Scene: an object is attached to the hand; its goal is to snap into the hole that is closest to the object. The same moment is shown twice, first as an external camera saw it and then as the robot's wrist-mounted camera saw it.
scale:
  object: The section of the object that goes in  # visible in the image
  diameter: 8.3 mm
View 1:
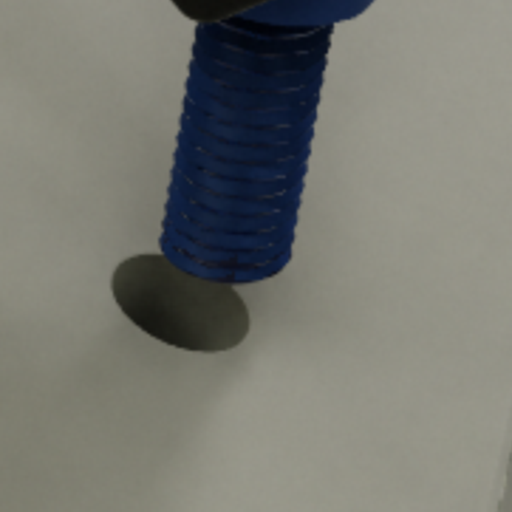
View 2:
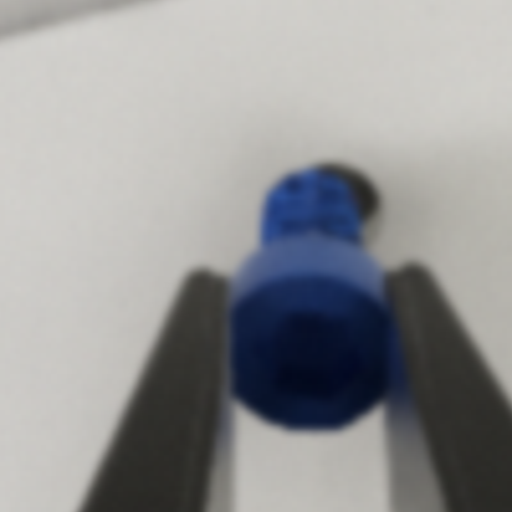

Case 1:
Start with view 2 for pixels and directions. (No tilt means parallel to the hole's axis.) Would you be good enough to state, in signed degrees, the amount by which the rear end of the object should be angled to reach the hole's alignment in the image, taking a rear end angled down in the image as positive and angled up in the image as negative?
-12°

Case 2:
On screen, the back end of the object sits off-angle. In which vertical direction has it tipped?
Down

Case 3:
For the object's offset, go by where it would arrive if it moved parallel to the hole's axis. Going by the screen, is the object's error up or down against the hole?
The error is up on the screen.

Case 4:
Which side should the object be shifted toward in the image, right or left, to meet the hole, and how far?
Right, 2 mm

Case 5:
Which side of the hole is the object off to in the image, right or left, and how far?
Left, 2 mm
